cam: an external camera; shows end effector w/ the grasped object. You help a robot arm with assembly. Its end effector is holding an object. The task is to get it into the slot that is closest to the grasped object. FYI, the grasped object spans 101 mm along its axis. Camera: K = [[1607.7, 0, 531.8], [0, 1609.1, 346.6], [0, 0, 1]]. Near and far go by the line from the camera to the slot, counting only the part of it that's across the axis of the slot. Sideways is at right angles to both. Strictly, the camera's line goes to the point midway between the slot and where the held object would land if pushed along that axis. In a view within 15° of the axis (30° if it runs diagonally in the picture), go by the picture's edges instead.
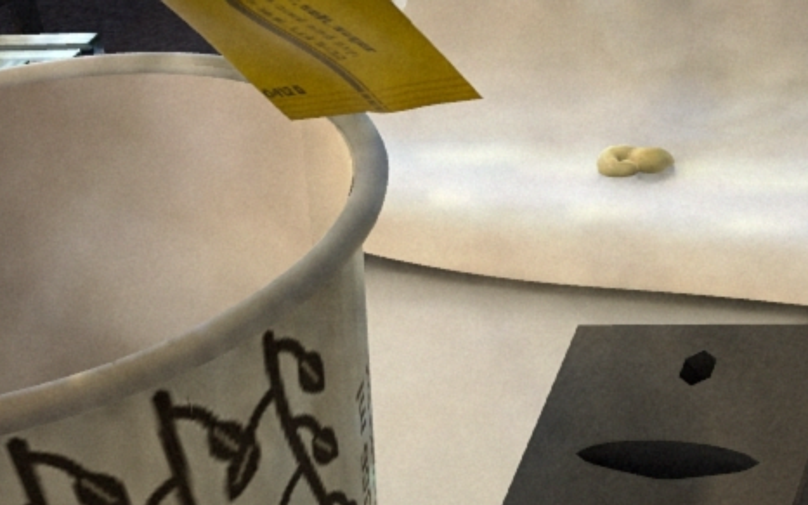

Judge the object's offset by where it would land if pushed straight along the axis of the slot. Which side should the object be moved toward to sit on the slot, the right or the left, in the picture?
left

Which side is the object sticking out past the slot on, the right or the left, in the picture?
right

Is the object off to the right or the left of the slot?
It's off to the right.

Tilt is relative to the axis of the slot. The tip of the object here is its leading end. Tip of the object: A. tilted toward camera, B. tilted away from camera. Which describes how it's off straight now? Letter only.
B

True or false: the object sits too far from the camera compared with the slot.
True

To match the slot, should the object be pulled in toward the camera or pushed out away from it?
Pulled in

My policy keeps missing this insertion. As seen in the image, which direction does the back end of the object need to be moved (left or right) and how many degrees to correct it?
Right, 3 degrees

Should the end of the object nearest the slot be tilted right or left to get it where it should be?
left
